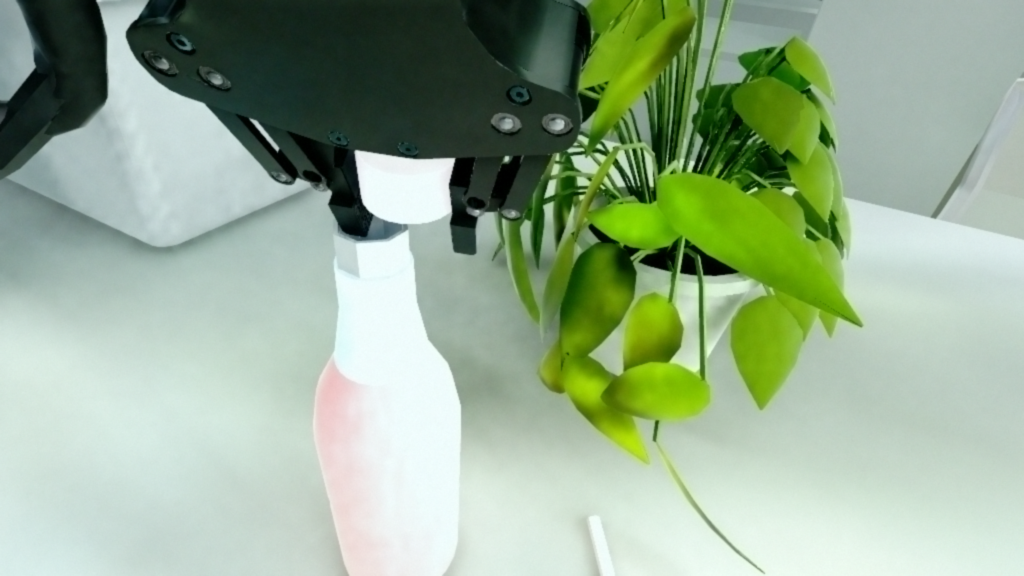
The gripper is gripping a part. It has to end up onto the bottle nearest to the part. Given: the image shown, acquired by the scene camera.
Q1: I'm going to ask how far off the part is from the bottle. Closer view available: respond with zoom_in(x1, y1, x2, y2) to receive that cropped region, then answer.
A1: zoom_in(260, 70, 490, 300)
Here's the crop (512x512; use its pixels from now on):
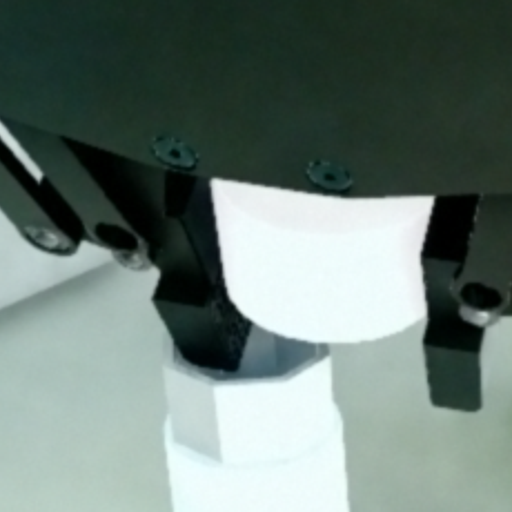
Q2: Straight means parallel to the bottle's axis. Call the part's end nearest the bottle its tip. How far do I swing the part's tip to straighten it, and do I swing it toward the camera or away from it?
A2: 11°, toward the camera
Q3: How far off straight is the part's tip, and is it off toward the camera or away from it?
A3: 11°, away from the camera
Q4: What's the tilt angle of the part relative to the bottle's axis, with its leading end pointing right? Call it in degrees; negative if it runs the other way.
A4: 1
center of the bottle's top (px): [246, 344]
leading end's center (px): [336, 275]
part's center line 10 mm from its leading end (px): [333, 213]
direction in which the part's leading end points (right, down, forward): [-0.10, 0.69, 0.72]
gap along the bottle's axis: 11.6 mm
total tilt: 11 degrees
